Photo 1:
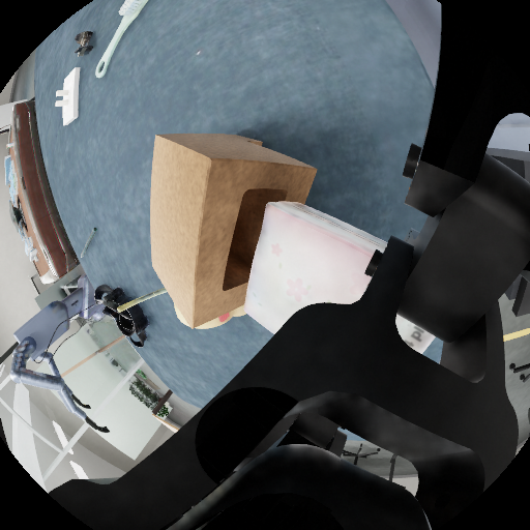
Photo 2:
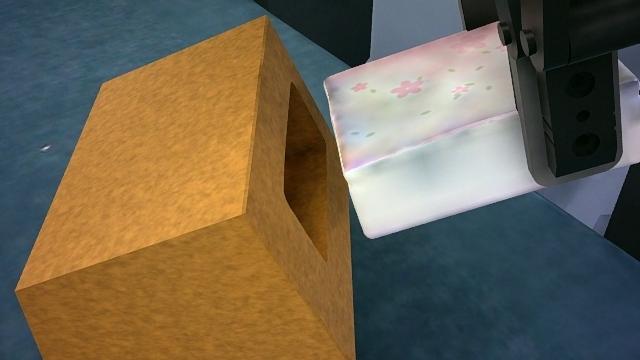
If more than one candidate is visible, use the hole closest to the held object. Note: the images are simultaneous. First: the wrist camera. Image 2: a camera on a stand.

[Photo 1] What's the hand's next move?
Swing the held object's rear end 8.7 degrees down in the image, pivoting on its leading end. Roll it 3.7 degrees counterclockwise, as seen from its rear end. Then push it straight in.
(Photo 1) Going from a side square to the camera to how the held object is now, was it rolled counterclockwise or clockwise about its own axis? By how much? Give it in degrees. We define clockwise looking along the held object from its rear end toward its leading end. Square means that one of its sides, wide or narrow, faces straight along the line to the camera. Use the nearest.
30.1 degrees counterclockwise
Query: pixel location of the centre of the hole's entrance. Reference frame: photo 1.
(252, 242)
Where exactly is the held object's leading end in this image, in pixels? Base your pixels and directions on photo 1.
(267, 255)
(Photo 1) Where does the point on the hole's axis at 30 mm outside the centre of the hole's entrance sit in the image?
(299, 282)
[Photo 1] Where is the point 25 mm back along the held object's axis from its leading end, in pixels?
(314, 283)
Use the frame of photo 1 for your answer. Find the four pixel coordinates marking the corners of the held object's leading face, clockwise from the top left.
(264, 200), (296, 199), (269, 291), (239, 309)
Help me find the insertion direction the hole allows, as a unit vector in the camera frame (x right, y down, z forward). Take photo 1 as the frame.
[-0.66, -0.58, 0.48]
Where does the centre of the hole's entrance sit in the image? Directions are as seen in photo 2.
(307, 164)
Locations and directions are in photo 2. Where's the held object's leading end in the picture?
(340, 153)
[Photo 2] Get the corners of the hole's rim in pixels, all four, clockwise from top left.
(289, 75), (326, 141), (327, 265), (282, 196)
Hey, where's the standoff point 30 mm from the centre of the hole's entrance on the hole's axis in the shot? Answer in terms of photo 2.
(406, 130)
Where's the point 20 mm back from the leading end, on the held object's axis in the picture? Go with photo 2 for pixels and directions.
(408, 131)
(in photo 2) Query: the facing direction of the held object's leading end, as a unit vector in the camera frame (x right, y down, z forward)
[-0.95, 0.30, 0.12]
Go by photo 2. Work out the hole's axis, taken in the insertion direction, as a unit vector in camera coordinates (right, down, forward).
[-0.91, 0.31, 0.27]
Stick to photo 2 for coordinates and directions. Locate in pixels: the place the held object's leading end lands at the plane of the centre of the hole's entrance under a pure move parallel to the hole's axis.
(307, 164)
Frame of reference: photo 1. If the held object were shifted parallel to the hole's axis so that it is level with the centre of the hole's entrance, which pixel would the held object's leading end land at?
(252, 243)
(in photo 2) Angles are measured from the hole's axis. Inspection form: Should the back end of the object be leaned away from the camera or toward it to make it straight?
The back end should be leaned 8.7° toward the camera.
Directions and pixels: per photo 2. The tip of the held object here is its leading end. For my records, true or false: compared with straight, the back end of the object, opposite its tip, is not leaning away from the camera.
False
